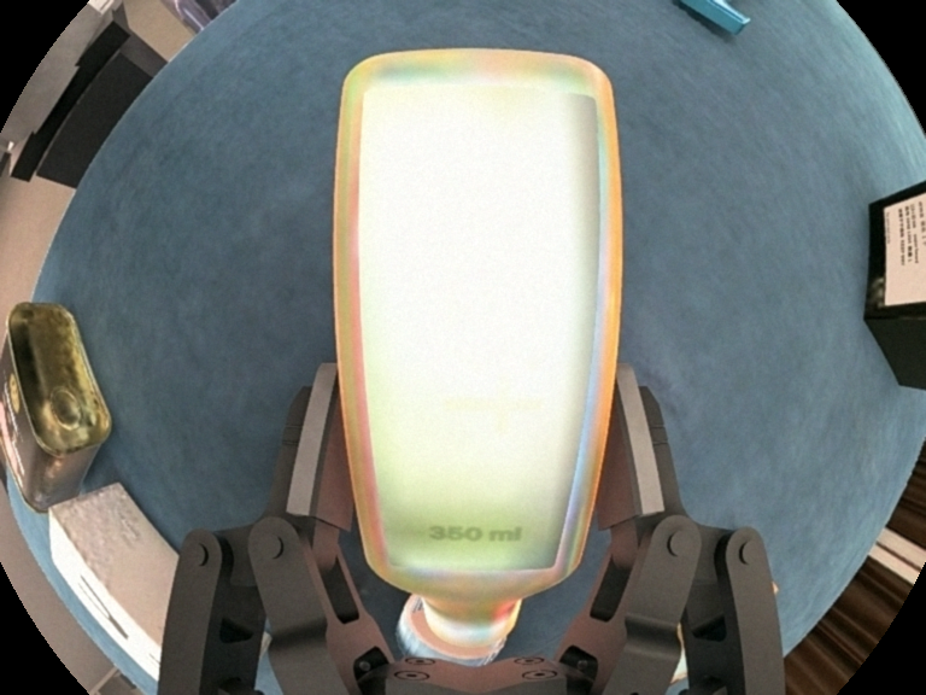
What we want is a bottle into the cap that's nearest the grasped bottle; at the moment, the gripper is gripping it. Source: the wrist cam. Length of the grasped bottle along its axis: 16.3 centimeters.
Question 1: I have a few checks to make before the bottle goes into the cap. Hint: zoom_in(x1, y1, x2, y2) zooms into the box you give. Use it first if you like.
zoom_in(290, 145, 840, 695)
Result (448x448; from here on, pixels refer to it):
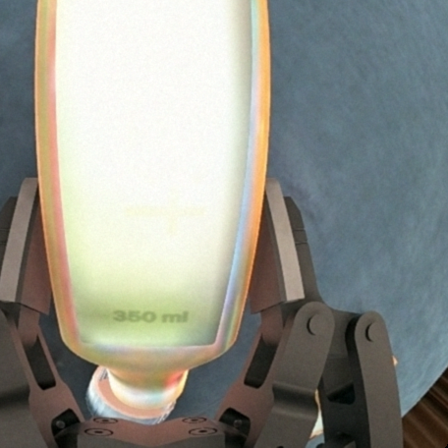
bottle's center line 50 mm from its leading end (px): [149, 298]
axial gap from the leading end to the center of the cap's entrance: 7.5 mm
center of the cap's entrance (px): [136, 386]
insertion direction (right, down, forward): [-0.33, 0.94, 0.05]
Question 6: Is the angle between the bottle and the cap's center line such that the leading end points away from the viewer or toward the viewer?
away
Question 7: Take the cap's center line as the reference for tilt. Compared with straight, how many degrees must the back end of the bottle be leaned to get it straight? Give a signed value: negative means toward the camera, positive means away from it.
+15°
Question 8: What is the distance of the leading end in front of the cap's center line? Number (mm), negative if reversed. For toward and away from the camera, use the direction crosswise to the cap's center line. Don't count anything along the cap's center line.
+0.6
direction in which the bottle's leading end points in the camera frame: [0.00, 0.98, 0.20]
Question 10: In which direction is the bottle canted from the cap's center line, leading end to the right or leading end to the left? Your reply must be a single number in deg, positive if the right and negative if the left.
+15
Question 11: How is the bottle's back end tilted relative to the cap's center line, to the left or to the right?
left
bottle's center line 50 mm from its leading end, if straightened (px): [191, 292]
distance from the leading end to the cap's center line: 3.2 mm
